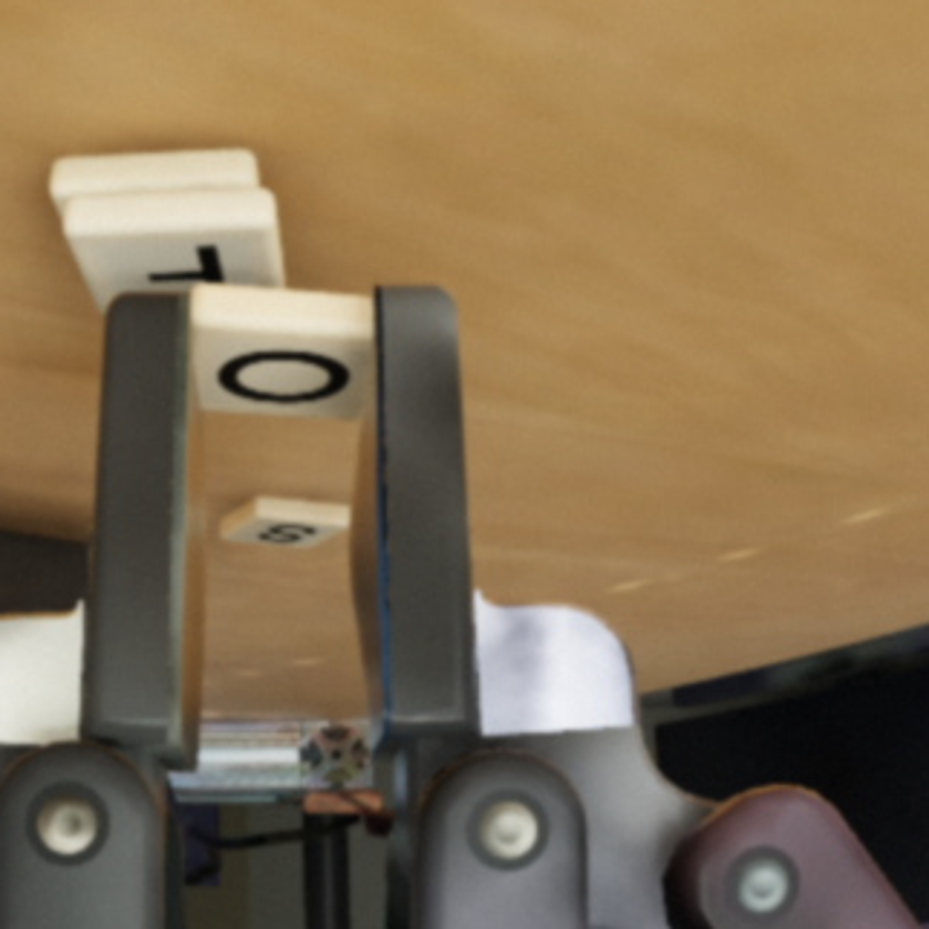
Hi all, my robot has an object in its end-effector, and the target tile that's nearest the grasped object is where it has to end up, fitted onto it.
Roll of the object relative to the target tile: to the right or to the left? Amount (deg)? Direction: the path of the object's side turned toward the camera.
Right, 13°
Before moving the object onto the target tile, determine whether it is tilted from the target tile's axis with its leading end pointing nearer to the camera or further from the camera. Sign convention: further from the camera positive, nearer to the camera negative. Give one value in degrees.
+4
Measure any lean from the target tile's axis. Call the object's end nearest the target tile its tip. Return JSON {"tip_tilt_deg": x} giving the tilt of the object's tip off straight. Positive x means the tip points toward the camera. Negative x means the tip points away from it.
{"tip_tilt_deg": -4}
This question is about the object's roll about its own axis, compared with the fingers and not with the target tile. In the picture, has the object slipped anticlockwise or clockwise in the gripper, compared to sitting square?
clockwise
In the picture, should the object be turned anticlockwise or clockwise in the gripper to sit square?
anticlockwise
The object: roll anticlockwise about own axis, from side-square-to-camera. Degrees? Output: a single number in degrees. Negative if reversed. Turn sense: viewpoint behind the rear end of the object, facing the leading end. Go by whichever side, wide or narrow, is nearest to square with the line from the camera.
-10
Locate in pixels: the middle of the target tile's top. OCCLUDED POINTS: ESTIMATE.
(179, 275)
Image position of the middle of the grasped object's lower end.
(282, 336)
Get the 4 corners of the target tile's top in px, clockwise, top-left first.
(57, 231), (274, 222), (286, 314), (98, 320)
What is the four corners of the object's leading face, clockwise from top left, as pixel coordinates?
(190, 276), (410, 294), (360, 386), (169, 372)
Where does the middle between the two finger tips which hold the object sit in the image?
(283, 340)
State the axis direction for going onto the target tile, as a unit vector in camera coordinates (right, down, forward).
[-0.01, -0.88, 0.47]
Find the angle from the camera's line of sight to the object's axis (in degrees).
63°
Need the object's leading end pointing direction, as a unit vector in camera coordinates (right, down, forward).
[0.00, -0.85, 0.52]
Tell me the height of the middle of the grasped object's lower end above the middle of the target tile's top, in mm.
6.1 mm
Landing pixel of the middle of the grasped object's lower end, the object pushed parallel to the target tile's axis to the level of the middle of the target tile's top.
(281, 275)
